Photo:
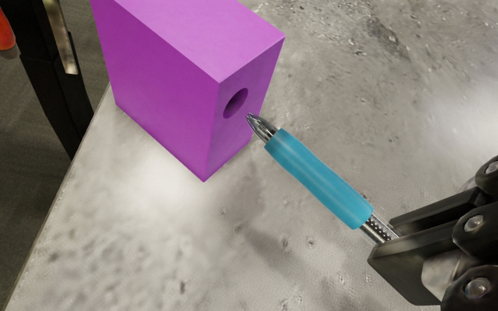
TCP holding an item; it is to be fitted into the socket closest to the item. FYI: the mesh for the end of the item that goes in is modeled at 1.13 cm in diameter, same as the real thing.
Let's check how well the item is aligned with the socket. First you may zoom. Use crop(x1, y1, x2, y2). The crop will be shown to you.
crop(200, 60, 340, 200)
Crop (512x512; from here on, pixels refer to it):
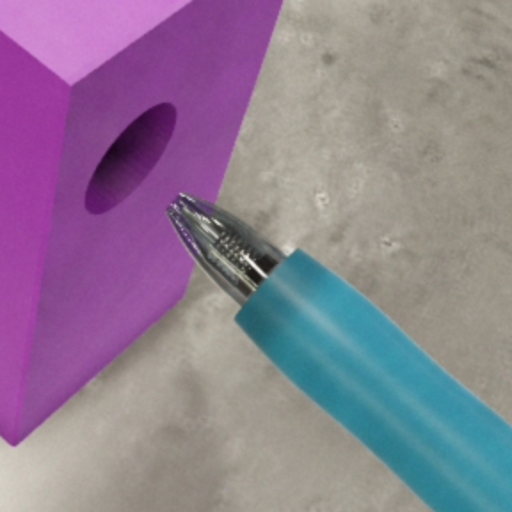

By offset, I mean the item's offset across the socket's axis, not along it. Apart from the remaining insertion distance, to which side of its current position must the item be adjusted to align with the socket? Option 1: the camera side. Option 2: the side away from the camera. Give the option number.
1

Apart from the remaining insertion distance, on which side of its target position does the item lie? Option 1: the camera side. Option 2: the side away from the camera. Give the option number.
2

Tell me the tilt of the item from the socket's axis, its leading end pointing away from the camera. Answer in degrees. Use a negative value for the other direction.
-7

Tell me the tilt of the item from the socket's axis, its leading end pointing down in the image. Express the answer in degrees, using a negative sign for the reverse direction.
-3

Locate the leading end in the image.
(174, 201)

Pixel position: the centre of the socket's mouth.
(131, 159)

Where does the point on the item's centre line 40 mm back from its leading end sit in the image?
(482, 474)

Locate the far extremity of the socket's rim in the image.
(148, 173)

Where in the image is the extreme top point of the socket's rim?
(174, 105)

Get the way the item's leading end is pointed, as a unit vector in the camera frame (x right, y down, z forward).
[-0.74, -0.67, 0.10]

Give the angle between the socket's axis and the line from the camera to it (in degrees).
70°

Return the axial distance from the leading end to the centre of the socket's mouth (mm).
5.8 mm

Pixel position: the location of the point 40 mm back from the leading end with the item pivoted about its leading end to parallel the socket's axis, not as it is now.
(500, 461)

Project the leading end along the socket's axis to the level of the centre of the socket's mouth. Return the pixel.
(131, 167)
